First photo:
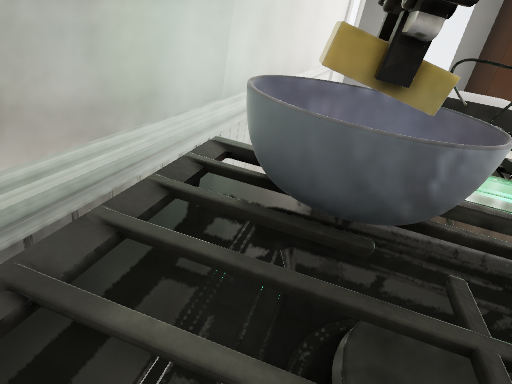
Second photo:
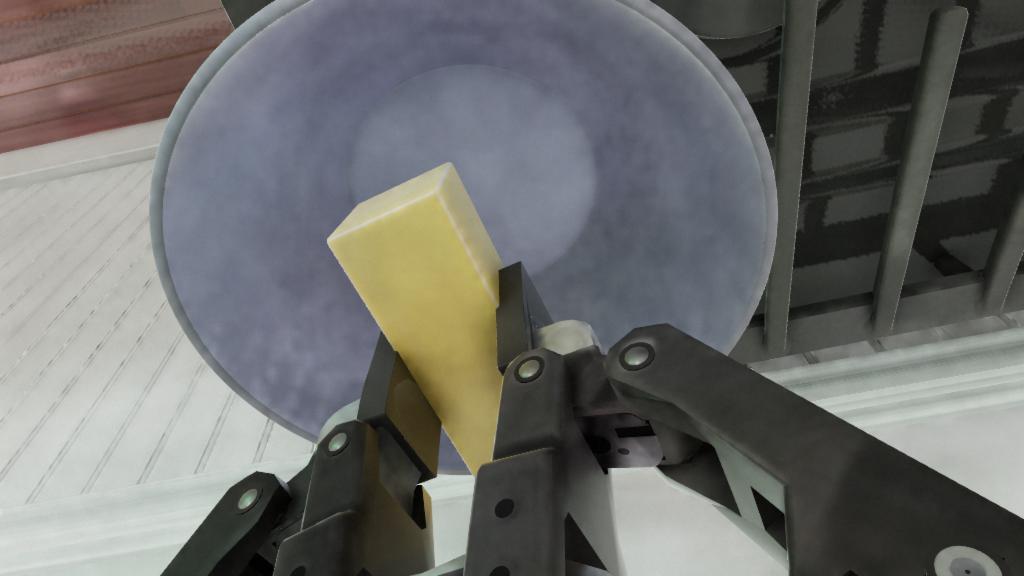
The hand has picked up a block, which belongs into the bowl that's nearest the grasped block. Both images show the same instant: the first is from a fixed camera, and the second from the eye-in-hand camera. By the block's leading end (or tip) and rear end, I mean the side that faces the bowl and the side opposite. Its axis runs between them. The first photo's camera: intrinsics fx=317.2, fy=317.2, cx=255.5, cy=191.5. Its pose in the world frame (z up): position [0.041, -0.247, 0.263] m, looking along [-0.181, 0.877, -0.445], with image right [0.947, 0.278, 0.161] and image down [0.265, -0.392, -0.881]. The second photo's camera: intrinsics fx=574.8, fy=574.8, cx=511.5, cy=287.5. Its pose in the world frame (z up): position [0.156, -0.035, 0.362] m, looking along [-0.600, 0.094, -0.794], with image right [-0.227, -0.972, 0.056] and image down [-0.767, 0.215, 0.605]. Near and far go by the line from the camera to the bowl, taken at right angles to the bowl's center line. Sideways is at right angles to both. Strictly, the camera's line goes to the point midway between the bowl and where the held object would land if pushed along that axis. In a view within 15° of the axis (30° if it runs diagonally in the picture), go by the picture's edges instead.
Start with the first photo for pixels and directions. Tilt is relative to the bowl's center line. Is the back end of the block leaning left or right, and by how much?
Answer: Right, 13°
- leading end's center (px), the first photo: (373,87)
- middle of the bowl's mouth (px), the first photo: (369,103)
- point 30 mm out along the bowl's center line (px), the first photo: (384,56)
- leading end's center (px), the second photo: (476,316)
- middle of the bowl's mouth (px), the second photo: (476,292)
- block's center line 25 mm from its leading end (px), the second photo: (469,365)
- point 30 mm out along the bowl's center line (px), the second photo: (477,368)
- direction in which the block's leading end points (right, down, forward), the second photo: [0.00, -0.41, 0.91]
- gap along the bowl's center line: 10.1 mm
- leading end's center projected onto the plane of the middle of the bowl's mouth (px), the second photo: (476,293)
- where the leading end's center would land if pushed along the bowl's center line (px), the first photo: (369,102)
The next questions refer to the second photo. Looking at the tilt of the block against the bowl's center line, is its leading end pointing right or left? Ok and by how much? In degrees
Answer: right, 4 degrees
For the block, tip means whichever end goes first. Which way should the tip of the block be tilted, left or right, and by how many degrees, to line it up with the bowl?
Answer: Left, 4 degrees
